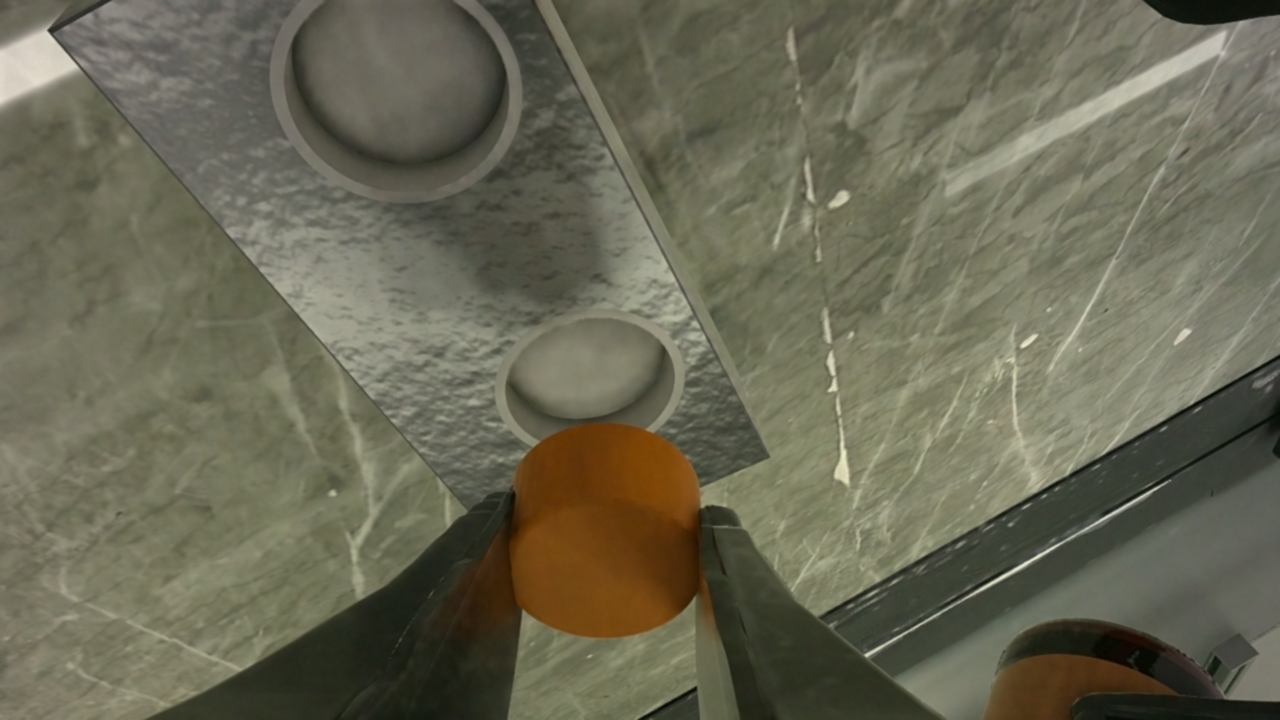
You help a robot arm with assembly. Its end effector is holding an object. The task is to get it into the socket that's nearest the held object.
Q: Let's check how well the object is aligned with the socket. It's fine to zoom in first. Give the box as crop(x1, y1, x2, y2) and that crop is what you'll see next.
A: crop(270, 120, 810, 660)
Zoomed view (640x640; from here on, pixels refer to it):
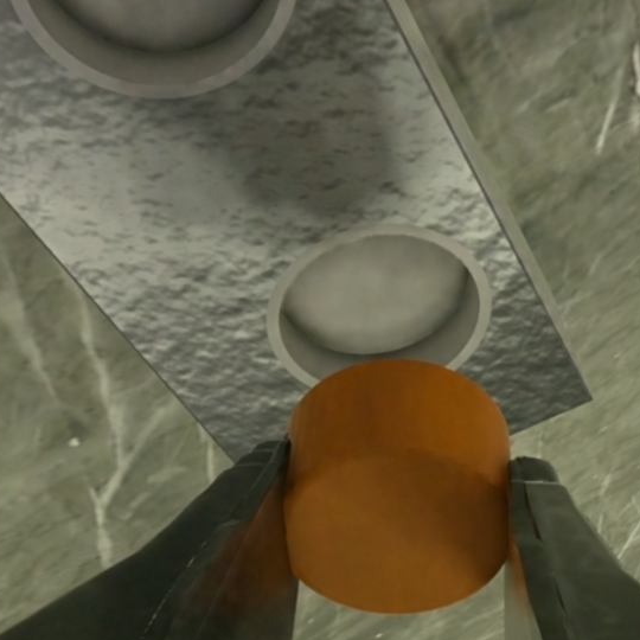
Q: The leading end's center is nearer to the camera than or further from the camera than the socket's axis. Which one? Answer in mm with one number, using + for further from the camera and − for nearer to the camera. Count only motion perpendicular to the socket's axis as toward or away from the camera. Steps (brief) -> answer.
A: Leading end at (397, 447), socket at (380, 316)
Gap along the axis ≈ 35.1 mm
Pushed straight in, it lands at (366, 278)
Its miss has a component of 40.1 px nearer to the camera
Scale that way ≈ 5.13 px/mm
Offset = 40.1 / 5.13 = 7.8 mm
Answer: -7.8
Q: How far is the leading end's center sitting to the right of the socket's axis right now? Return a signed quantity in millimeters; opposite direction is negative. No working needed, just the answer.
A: -1.1
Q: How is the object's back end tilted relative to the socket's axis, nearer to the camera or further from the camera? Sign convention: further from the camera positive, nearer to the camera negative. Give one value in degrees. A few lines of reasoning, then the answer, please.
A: Leading end at (397, 447)
10 mm back along its center line: (395, 504)
If it were straight, that would be at (409, 508)
The difference has a component of 5.0 px nearer to the camera
At about 5.58 px/mm, that's 5.0 / 5.58 = 0.9 mm
Its back end leans asin(0.9 / 10) = 5° that way, so its leading end points further from the camera
Answer: -5
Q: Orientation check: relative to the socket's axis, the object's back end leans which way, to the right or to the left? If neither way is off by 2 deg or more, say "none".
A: Left
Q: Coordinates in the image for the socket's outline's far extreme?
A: (394, 389)
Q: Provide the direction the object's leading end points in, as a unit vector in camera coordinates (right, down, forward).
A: [-0.01, -0.56, 0.83]
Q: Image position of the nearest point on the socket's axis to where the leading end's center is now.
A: (413, 487)
